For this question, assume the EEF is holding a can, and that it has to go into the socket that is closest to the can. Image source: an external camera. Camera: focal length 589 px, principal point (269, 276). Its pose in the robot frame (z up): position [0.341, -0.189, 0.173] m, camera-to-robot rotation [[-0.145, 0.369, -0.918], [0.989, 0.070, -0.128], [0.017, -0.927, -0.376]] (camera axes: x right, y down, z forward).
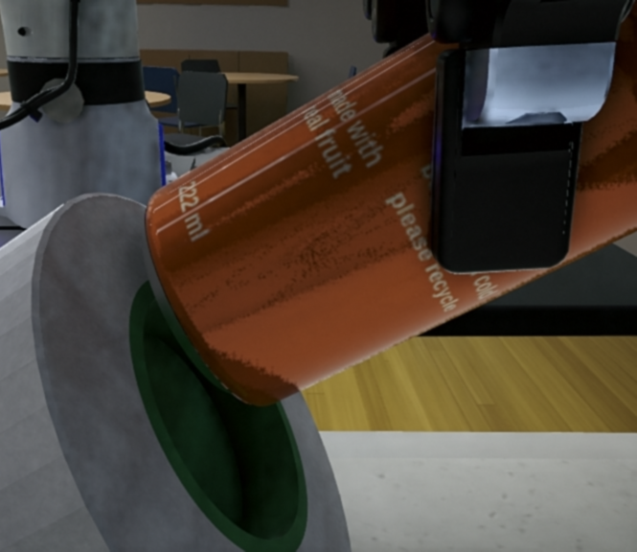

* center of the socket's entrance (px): (229, 405)
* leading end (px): (197, 306)
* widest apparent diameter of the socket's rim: 270 px
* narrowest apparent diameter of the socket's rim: 110 px
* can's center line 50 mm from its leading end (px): (383, 208)
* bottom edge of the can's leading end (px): (241, 395)
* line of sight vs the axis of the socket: 67°
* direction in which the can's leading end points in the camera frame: [-0.87, 0.45, 0.19]
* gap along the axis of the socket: 5.0 mm
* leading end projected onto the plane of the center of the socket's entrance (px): (181, 316)
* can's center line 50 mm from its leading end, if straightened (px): (378, 198)
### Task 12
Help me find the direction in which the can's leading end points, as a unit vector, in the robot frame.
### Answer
[0.12, -0.85, -0.51]
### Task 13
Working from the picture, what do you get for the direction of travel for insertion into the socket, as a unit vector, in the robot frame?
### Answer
[0.08, -0.82, -0.56]
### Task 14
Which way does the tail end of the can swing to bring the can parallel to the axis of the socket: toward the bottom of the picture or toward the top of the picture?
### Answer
up
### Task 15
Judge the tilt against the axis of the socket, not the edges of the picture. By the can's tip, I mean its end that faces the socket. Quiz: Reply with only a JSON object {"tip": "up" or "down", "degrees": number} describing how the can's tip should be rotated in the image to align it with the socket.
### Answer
{"tip": "down", "degrees": 3}
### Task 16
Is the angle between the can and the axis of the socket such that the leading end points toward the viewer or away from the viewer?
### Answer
toward
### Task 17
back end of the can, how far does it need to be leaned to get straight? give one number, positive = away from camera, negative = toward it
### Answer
-3°
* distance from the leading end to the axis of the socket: 24.7 mm
